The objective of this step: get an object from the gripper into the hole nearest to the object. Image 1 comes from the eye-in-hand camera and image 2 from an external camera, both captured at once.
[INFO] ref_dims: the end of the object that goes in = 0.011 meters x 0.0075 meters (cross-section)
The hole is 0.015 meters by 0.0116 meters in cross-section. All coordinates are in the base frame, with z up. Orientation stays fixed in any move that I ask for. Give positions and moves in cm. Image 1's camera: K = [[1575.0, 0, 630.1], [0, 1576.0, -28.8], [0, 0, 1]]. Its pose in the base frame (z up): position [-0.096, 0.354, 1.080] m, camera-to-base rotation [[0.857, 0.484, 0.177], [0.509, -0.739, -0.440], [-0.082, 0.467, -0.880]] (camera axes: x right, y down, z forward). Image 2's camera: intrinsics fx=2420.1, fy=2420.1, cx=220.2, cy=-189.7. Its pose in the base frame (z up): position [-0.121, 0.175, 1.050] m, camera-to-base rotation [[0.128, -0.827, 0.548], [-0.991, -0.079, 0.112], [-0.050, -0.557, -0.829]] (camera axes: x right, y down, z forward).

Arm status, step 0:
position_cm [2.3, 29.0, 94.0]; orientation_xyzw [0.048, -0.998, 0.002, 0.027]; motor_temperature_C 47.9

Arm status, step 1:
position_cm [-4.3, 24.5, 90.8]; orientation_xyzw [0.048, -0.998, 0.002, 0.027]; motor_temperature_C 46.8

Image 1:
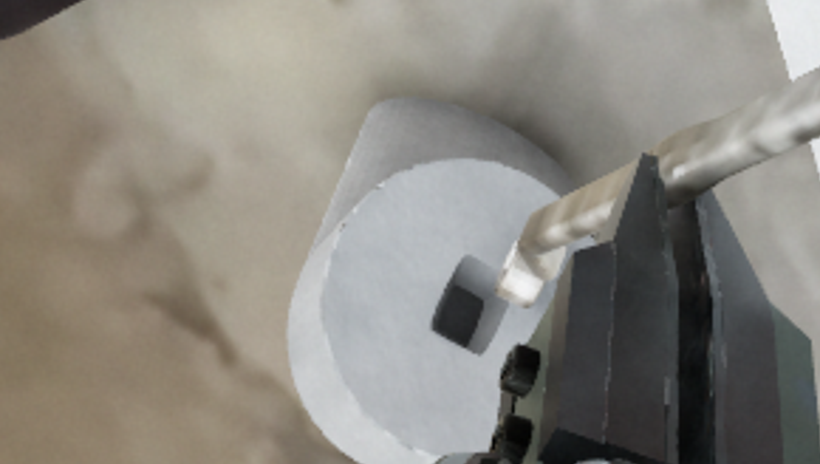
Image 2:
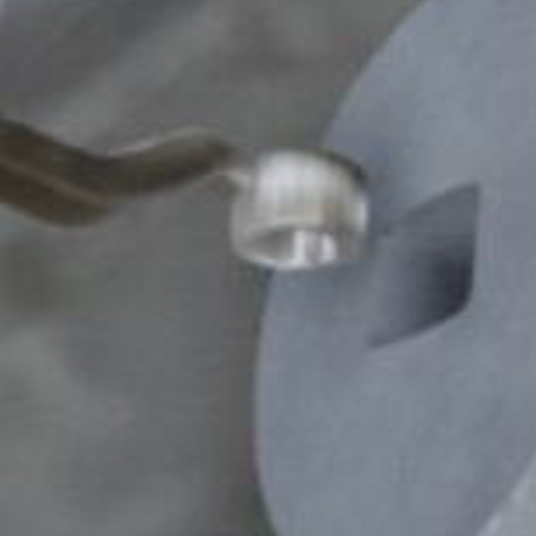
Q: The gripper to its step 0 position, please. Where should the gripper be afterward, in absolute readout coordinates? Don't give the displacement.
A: [2.3, 29.0, 94.0]

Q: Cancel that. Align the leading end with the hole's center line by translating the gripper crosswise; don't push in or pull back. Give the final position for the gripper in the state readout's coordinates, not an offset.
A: [-4.8, 24.1, 91.4]
